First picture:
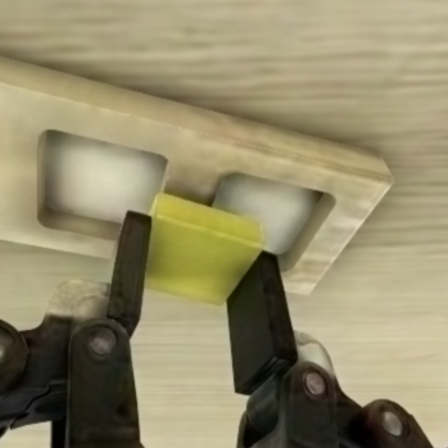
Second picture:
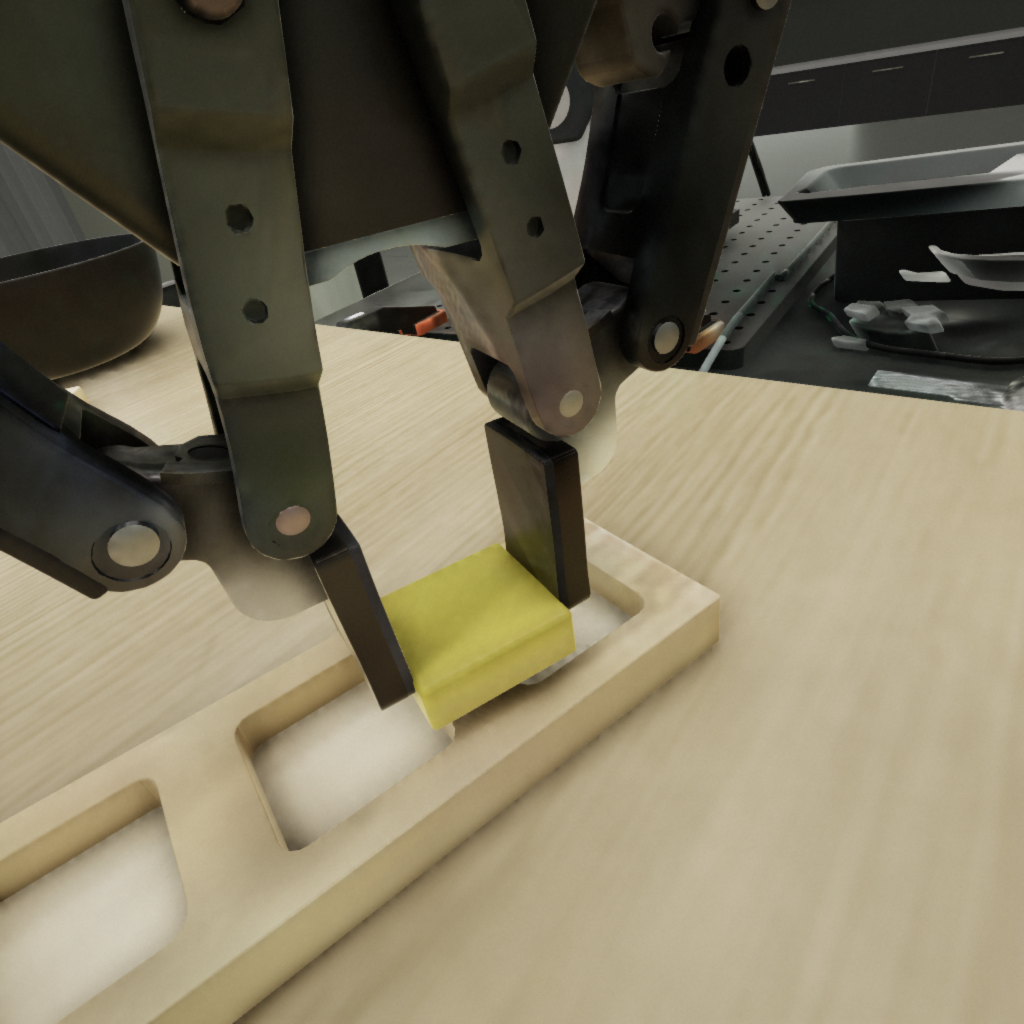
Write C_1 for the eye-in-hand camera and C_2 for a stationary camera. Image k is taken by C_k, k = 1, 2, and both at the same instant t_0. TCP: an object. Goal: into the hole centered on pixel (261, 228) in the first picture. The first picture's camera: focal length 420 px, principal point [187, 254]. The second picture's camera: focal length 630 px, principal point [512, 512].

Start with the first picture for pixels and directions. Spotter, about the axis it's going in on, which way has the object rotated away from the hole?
Clockwise
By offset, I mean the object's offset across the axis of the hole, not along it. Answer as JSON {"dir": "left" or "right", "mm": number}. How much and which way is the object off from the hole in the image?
{"dir": "left", "mm": 21.5}
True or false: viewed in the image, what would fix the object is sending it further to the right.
True
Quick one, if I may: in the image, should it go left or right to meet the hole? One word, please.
right
